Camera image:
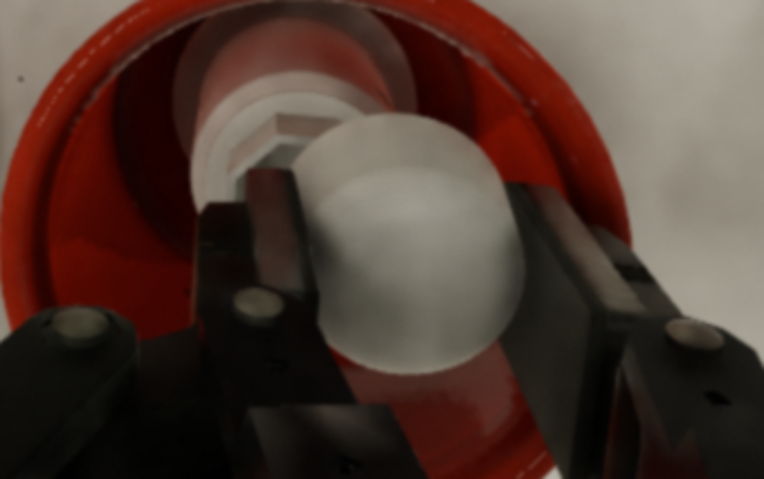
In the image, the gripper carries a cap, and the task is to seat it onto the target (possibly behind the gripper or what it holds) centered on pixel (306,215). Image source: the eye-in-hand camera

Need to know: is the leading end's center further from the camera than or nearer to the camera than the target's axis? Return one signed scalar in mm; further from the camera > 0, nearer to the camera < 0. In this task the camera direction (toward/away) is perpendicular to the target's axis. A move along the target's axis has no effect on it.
-3

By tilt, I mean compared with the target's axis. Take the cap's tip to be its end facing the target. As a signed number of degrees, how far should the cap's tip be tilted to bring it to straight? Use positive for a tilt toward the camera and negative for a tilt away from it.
-9.1°

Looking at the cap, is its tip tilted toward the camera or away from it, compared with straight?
toward

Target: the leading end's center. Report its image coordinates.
[390, 219]

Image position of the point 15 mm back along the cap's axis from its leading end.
[409, 278]

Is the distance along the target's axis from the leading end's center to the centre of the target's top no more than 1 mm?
No

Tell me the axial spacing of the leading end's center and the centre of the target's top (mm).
14 mm

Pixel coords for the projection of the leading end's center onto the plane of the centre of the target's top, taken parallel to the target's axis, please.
[380, 185]
